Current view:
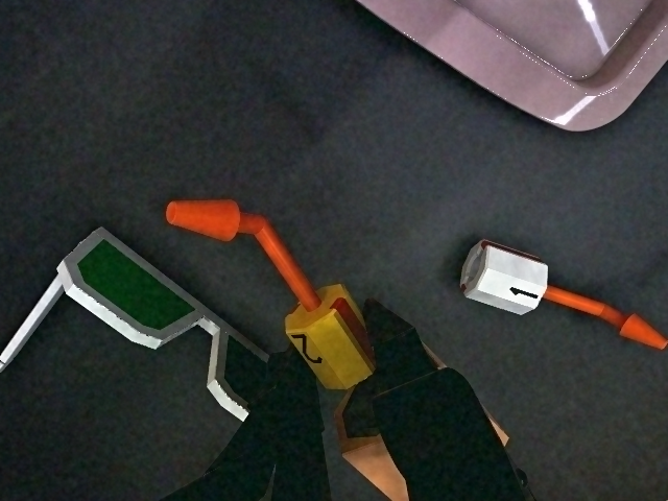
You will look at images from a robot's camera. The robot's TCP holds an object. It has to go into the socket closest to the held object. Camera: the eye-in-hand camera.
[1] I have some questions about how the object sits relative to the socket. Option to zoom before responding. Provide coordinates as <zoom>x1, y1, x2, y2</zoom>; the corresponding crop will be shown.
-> <zoom>70, 120, 410, 460</zoom>
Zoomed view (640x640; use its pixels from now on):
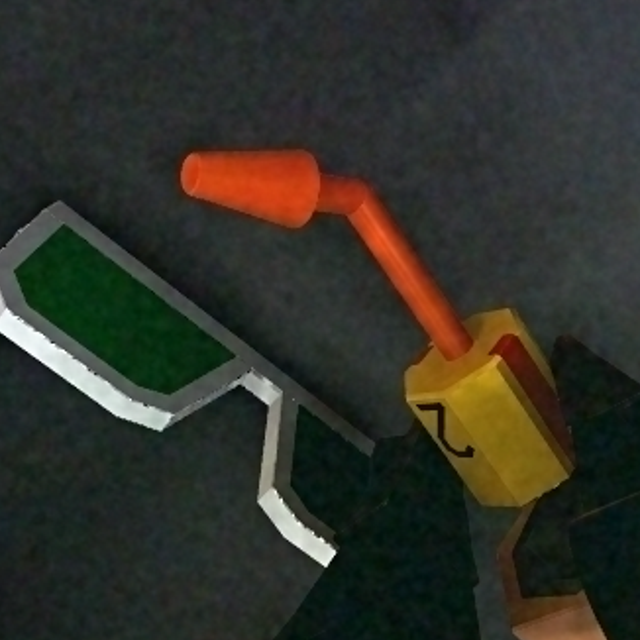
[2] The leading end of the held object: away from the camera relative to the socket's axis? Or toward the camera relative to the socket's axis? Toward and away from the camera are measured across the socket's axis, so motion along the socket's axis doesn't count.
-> Away
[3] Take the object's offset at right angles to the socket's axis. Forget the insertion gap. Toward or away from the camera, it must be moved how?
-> Toward the camera
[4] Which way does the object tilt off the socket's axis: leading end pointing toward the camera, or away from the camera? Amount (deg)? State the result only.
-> Away, 7 degrees
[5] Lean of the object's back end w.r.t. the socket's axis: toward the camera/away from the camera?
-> Toward
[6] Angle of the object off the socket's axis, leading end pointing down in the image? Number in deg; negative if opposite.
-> 10
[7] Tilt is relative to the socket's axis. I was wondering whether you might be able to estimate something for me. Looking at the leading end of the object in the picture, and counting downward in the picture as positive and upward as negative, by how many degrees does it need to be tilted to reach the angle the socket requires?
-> -10°
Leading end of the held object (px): x=534, y=460
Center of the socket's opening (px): x=586, y=510
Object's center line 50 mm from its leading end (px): x=389, y=246
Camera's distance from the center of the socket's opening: 17.1 cm
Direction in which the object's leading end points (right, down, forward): [0.51, 0.80, 0.31]
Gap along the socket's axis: 13.9 mm
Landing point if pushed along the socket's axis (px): x=582, y=506
